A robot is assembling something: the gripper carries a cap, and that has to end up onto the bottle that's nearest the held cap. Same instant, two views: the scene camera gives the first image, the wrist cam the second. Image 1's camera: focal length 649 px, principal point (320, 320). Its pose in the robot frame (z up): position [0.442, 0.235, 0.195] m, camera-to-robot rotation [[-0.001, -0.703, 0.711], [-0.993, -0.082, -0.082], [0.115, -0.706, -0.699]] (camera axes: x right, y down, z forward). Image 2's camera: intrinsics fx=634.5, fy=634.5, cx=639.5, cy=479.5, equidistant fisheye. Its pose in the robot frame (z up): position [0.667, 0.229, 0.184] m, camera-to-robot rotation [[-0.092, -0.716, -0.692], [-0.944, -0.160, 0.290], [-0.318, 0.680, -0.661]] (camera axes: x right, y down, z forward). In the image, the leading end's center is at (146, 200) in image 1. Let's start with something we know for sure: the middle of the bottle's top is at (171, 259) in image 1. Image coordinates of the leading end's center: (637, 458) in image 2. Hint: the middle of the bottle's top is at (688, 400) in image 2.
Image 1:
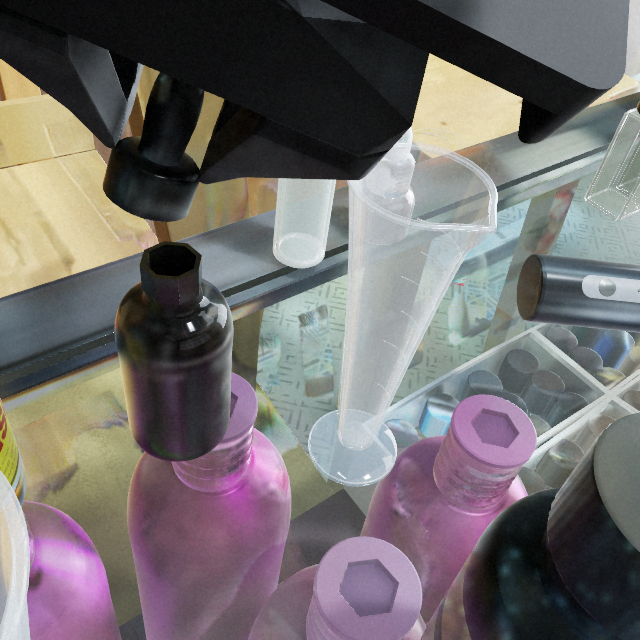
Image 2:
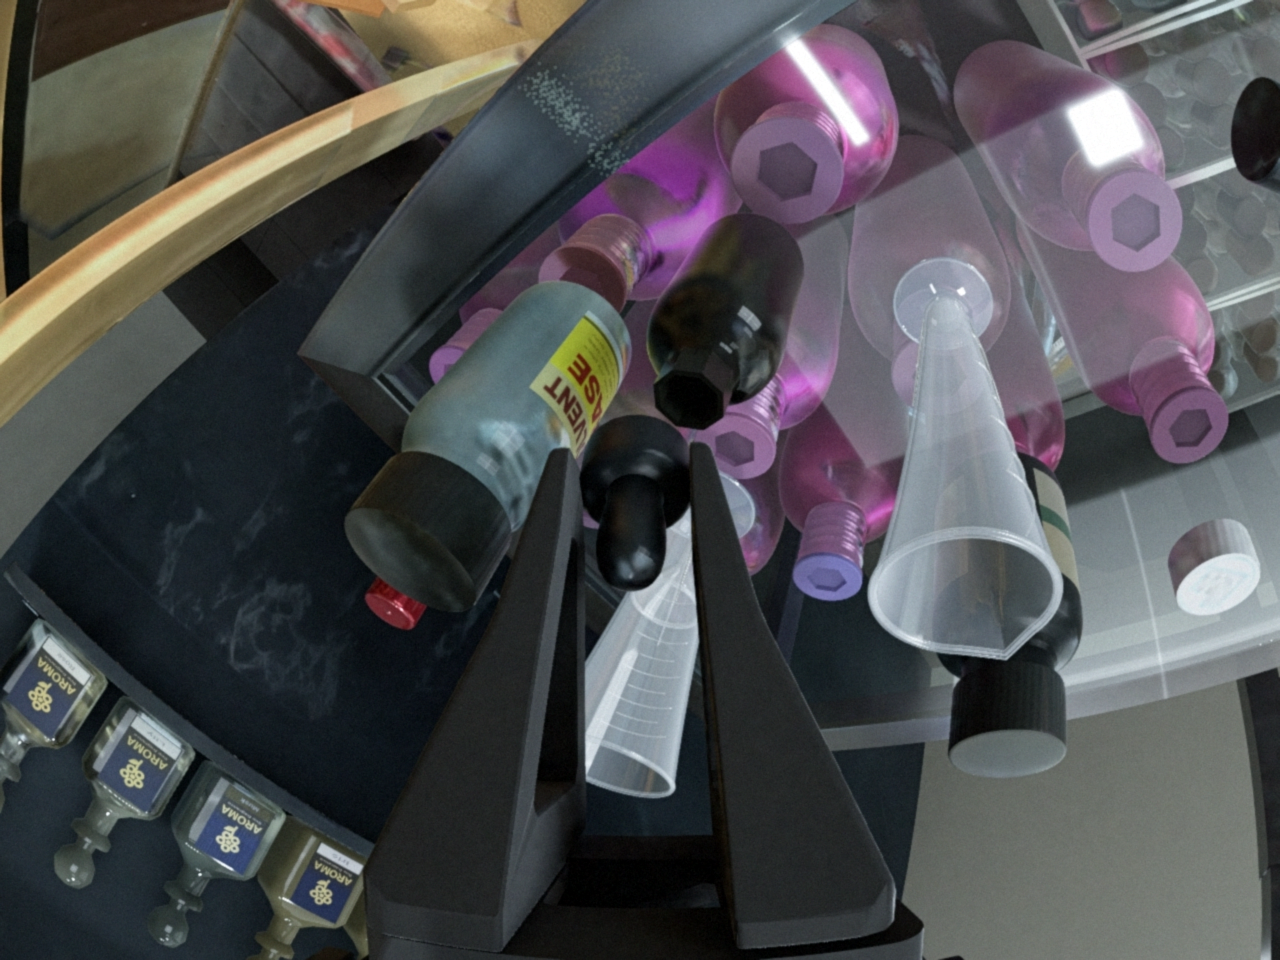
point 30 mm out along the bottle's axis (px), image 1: (165, 165)
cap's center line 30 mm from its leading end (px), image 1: (179, 89)
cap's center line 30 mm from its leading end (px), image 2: (630, 558)
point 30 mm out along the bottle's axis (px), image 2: (646, 494)
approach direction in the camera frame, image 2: [0.32, -0.68, 0.66]
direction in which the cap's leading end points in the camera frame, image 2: [0.04, -0.58, 0.82]
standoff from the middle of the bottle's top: 19.9 mm
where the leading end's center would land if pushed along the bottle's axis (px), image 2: (666, 401)
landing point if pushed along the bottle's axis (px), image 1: (151, 260)
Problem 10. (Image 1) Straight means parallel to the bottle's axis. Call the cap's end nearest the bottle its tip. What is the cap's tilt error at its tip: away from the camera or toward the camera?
The tip is off by 5° toward the camera.
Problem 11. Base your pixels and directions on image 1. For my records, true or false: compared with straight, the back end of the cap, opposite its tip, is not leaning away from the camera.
False
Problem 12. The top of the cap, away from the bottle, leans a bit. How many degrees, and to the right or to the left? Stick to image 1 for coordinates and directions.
19° to the right
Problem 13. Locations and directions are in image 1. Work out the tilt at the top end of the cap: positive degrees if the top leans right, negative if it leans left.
+19°
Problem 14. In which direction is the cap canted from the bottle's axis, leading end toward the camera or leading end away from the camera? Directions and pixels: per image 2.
away
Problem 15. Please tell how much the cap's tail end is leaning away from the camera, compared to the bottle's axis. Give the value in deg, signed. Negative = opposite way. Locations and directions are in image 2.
-15
